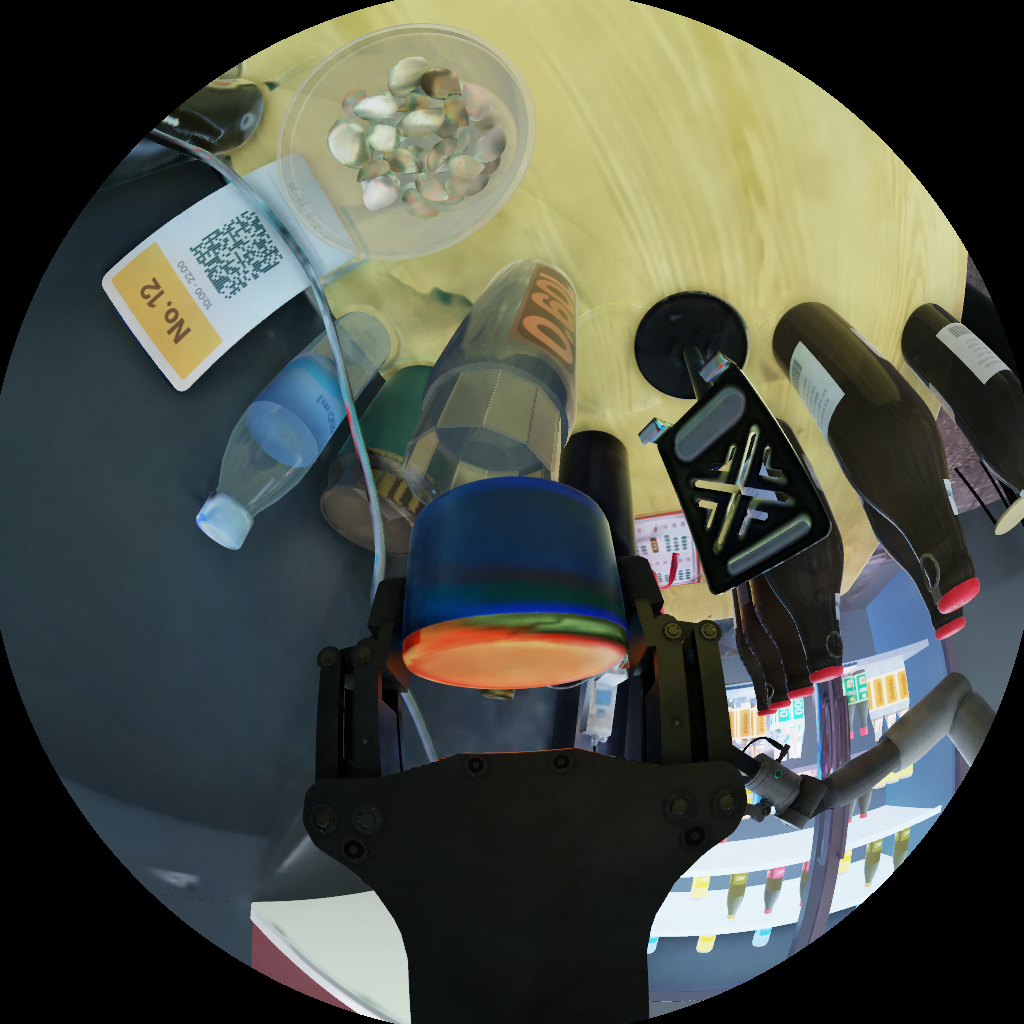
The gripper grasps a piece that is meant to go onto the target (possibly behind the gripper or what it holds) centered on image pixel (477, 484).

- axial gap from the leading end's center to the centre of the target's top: 20.6 mm
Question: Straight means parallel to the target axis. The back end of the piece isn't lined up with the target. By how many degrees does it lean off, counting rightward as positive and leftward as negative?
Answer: +10°
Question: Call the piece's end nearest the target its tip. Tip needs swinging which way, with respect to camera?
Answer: Toward the camera.
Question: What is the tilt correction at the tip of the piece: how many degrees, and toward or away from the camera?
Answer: 3° toward the camera
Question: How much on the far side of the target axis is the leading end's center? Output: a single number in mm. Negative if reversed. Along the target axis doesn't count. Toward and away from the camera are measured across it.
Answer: 0.1
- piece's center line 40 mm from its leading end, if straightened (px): (488, 667)
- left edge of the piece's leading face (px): (411, 537)
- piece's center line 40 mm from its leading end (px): (516, 668)
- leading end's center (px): (510, 544)
